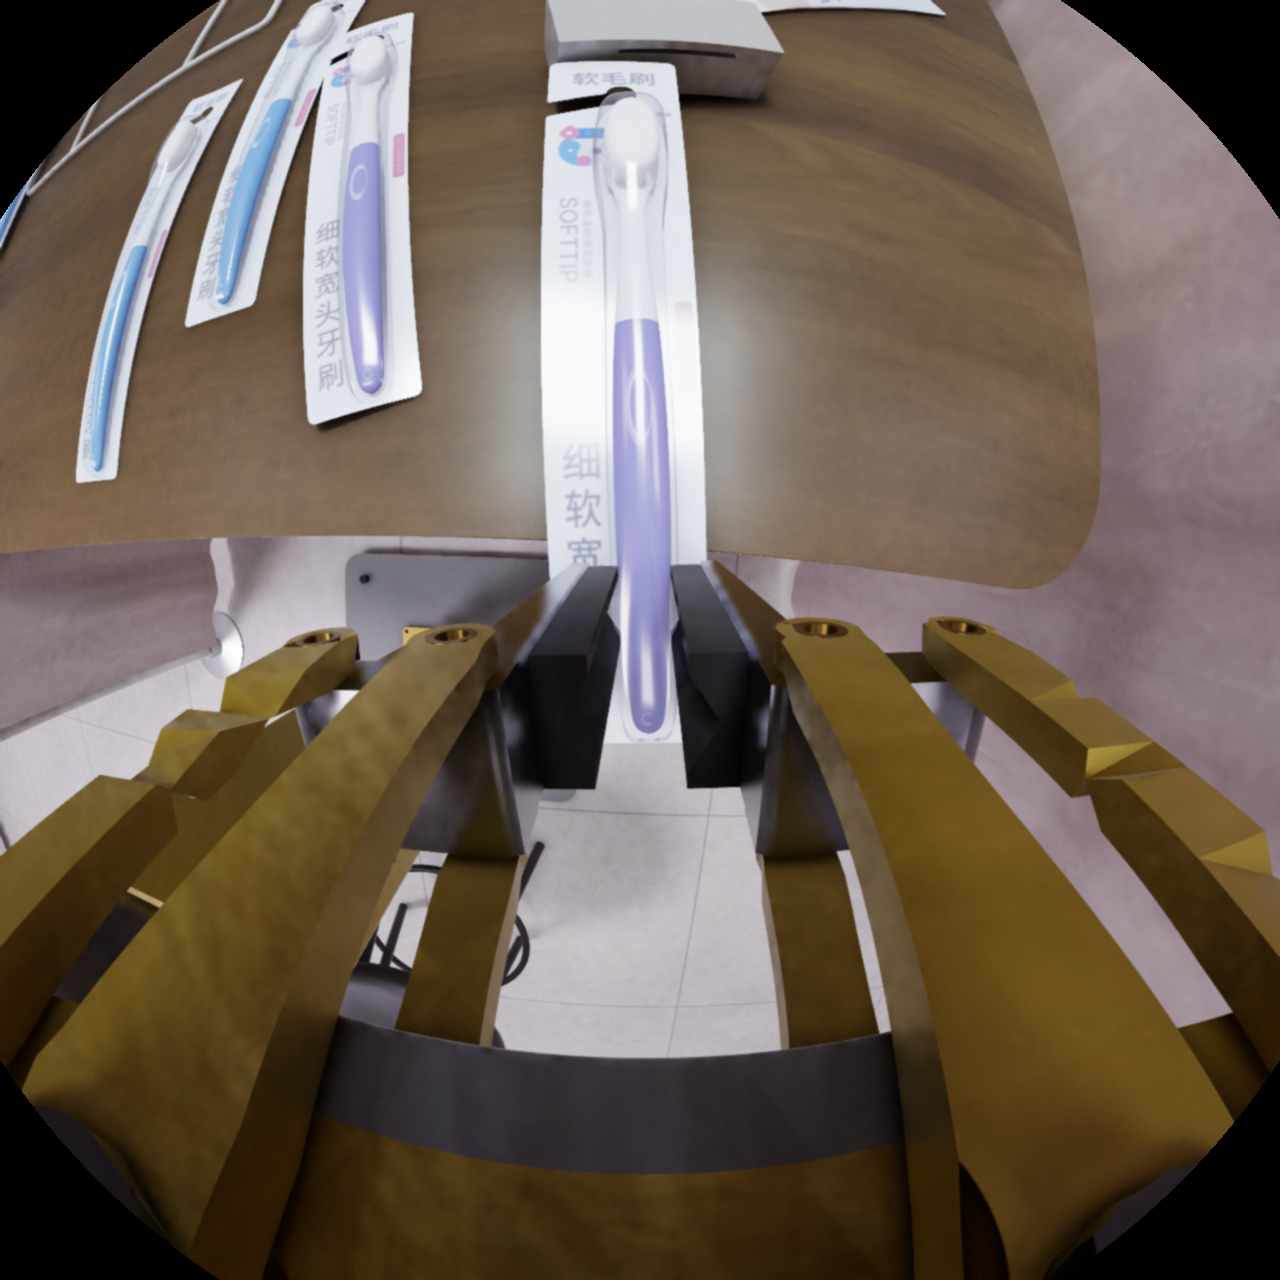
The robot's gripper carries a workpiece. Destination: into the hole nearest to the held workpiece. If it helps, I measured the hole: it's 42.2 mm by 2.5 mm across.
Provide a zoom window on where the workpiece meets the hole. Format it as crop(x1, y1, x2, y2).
crop(290, 0, 800, 510)
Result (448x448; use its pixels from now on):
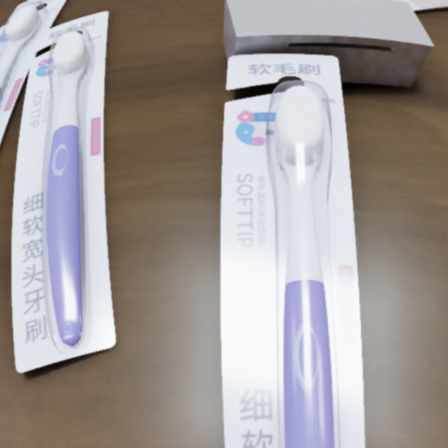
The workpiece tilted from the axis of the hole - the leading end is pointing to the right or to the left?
Right
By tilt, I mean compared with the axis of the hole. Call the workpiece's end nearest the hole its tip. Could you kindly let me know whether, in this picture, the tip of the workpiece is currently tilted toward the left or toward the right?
The tip is tilted toward the right.
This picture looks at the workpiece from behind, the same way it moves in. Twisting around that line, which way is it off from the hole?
Counterclockwise.
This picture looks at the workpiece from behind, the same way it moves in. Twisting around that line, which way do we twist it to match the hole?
Clockwise.
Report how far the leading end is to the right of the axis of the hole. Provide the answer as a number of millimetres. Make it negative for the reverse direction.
-22.6
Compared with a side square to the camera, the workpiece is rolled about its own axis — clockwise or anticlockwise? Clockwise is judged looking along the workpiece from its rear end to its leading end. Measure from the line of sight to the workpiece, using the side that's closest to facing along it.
Clockwise
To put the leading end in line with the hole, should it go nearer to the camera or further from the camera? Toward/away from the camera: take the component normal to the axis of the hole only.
Further
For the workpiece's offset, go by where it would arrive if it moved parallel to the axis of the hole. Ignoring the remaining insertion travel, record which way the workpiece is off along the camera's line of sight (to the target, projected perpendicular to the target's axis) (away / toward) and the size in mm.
Toward, 6.6 mm
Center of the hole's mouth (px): x=342, y=45
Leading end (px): x=283, y=54
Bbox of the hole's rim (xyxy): [288, 42, 393, 51]
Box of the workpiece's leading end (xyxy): [229, 53, 336, 56]
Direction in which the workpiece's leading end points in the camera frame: [-0.04, -0.97, -0.23]
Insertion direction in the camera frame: [-0.19, -0.96, -0.20]
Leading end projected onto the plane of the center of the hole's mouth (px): x=281, y=49
